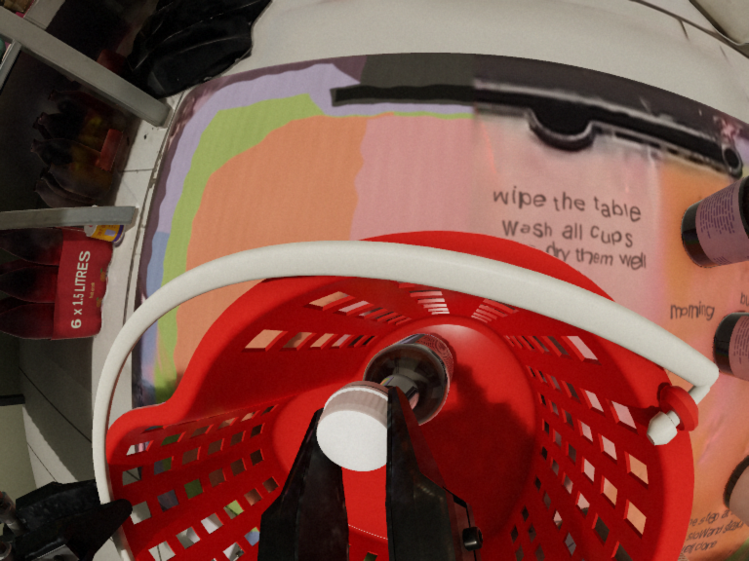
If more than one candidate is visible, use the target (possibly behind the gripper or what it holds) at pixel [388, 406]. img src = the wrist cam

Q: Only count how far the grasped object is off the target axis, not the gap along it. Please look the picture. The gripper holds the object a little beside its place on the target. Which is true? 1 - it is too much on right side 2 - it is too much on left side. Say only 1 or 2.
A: 2
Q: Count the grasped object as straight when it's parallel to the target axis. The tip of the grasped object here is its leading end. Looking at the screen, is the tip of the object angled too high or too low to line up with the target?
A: Too high
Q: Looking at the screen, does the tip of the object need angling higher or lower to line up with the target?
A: Lower
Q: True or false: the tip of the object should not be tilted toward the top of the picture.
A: True
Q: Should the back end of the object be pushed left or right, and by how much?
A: Left, 3°
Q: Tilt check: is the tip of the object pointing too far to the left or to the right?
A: left
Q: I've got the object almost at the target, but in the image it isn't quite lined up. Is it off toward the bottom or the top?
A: top
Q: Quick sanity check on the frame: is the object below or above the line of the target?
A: Above
